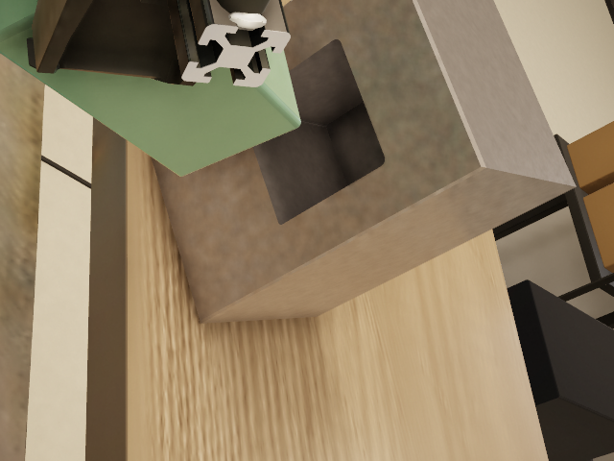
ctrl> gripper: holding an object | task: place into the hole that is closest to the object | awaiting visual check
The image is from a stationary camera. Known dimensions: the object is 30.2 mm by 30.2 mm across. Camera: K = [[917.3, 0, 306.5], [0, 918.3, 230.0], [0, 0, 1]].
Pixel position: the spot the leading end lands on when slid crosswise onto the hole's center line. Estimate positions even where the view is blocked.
(251, 120)
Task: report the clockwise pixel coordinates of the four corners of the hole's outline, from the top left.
(239, 106), (338, 35), (386, 162), (279, 226)
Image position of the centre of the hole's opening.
(308, 132)
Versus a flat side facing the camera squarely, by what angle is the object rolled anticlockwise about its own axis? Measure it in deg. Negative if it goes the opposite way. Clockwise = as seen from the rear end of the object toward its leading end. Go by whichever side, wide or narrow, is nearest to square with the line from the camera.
-30
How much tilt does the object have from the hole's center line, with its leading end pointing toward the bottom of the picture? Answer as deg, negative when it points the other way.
18
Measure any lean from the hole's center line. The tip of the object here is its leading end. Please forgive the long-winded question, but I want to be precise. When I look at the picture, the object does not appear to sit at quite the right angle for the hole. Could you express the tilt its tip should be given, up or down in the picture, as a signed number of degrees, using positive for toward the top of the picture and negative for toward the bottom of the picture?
+18°
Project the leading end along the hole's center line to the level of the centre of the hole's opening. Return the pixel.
(287, 109)
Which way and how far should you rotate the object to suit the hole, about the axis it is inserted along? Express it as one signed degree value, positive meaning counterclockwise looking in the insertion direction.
+2°
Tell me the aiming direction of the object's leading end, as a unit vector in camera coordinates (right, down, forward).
[0.40, 0.31, 0.86]
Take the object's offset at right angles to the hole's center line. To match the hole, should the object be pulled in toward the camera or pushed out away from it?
Pulled in
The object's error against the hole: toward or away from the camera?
Away
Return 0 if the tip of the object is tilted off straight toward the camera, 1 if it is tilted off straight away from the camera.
1
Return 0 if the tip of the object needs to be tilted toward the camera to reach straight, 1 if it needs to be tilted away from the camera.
0
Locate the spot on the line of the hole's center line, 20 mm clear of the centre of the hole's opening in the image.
(252, 121)
